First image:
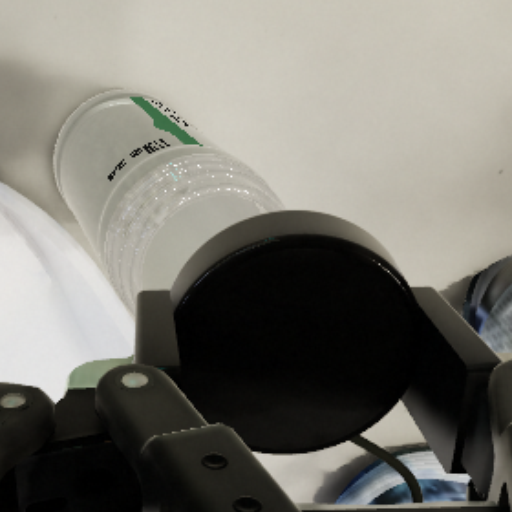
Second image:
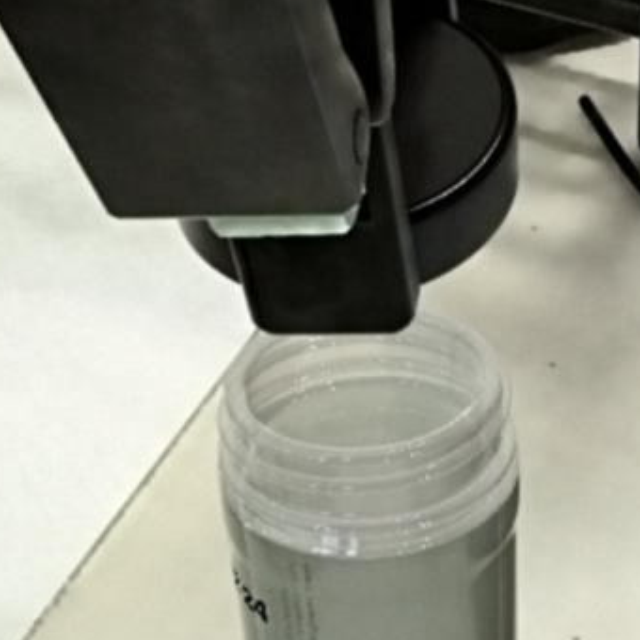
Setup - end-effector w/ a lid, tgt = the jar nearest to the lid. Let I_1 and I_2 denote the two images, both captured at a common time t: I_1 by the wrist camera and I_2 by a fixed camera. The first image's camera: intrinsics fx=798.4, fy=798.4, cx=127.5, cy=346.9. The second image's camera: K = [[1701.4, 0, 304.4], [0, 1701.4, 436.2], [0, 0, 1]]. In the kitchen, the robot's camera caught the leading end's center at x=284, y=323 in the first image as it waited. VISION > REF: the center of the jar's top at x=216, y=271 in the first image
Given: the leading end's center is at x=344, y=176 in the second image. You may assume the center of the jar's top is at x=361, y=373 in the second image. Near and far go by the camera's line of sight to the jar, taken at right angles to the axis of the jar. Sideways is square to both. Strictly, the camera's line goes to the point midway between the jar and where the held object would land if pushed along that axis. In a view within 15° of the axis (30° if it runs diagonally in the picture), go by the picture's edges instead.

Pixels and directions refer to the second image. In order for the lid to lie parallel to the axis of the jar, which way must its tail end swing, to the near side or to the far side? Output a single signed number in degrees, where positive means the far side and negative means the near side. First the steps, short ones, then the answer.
If it were straight, the lid would be seen about 63° from end-on
It's seen about 47° from end-on
Its tail end leans 63 - 47 = 16° to the near side, so its leading end points to the far side
=> 16
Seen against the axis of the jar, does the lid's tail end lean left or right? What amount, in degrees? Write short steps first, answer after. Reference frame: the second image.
Leading end at x=344, y=176
10 mm back along its center line: x=338, y=123
If it were straight, that would be at x=339, y=113
The difference has a component of 2.1 px left
At about 7.14 px/mm, that's 2.1 / 7.14 = 0.3 mm
Its tail end leans asin(0.3 / 10) = 2° that way, so its leading end points right
=> left, 2°
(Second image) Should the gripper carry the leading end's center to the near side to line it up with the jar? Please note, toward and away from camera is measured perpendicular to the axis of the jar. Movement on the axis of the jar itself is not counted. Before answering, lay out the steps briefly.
The second image: leading end at x=344, y=176, jar at x=361, y=373
The first image: leading end at x=284, y=323, jar at x=216, y=271
Let g be the gap along the axis, d the offset away from the second image's camera, and s the offset to the right in the second image
s ≈ -0.4 mm
In the second image it looks 28.4 mm out along the axis: 0.83 g + 0.56 d = 28.4
In the first image it looks 3.5 mm across the axis (right is positive): 0.89 d - 0.45 s = 3.5
Solving: g = 31.7 mm, d = 3.7 mm
=> yes
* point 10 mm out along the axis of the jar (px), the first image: x=231, y=287
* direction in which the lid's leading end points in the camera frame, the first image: [0.03, -0.51, 0.86]
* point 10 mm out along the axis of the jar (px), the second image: x=357, y=318
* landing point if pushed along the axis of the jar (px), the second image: x=358, y=360
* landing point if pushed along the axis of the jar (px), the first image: x=230, y=265
